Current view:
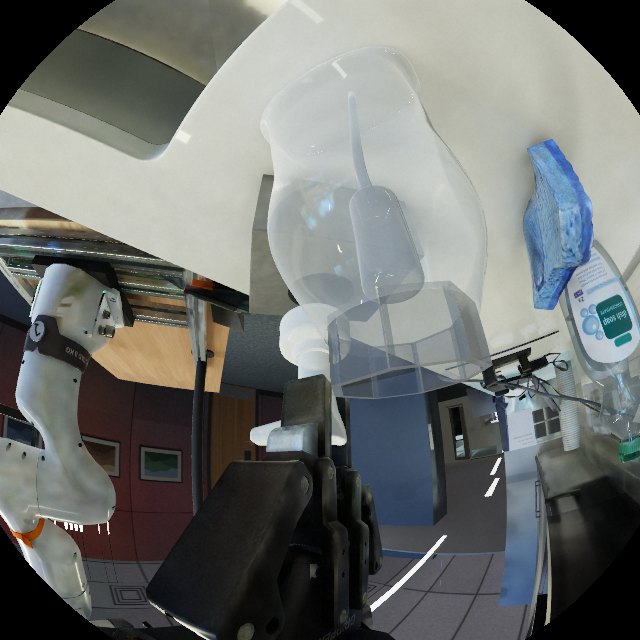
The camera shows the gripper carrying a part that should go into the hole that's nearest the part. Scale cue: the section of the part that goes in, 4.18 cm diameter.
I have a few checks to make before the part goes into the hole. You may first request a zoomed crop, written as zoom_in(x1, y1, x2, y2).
zoom_in(210, 220, 360, 370)
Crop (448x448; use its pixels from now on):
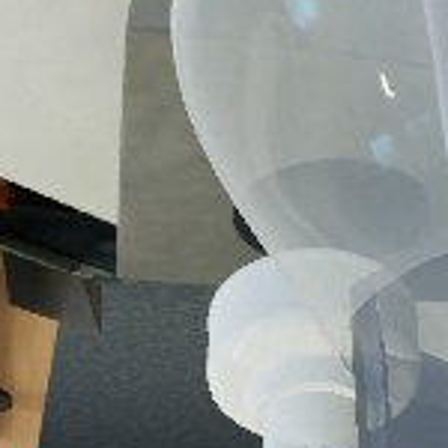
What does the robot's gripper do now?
Swing the part's back end 17° away from the camera, pivoting on its leading end. Move the part 5.1 mm right and 2.3 mm towards the camera. Then push it straight in.
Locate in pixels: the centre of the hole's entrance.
x=333, y=218
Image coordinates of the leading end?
x=313, y=323
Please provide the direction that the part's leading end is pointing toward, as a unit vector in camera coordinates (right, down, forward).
[-0.03, -0.73, 0.68]
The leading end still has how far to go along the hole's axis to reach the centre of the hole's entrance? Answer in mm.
23.1 mm
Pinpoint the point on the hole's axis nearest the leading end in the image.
x=338, y=317
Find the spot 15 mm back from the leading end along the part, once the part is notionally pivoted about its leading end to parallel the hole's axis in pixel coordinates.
x=315, y=394
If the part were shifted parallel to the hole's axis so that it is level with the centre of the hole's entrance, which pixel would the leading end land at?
x=309, y=225
